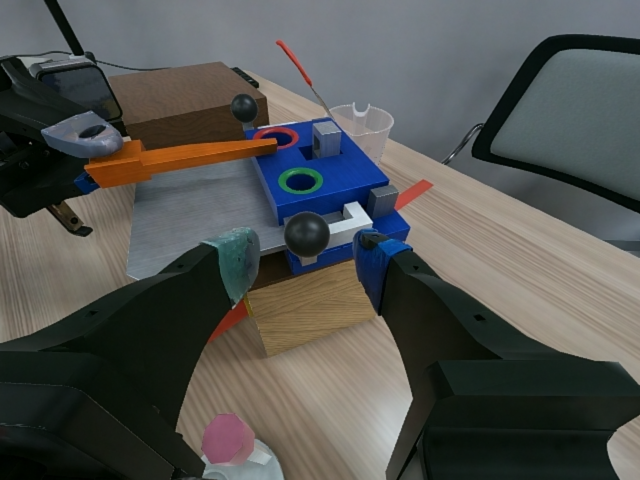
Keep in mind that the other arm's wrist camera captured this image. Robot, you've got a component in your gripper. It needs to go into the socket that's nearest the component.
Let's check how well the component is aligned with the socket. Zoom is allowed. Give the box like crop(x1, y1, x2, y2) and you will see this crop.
crop(240, 90, 350, 200)
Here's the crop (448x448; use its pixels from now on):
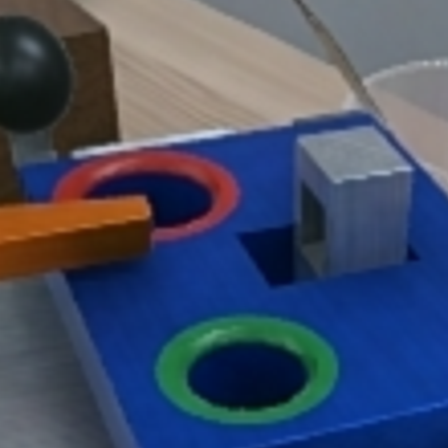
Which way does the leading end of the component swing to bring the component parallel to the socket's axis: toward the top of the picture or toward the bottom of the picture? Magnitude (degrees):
0.0°
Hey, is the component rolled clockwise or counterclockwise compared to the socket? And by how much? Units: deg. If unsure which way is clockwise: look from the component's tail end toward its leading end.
Hard to tell from this view: probably between 30.0° clockwise and 6.0° counterclockwise. I'd look again from closer, or from another side.
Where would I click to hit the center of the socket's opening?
(313, 228)
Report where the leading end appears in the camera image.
(149, 225)
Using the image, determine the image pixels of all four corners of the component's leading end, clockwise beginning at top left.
(144, 194), (153, 215), (154, 255), (145, 233)
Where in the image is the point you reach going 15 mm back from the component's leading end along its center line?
(57, 240)
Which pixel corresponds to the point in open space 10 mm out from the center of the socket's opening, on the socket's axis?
(256, 238)
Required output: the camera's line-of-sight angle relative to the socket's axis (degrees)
71.2
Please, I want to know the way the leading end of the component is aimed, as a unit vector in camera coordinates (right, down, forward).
[0.92, -0.26, 0.28]
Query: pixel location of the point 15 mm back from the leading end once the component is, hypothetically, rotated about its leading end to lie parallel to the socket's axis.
(57, 240)
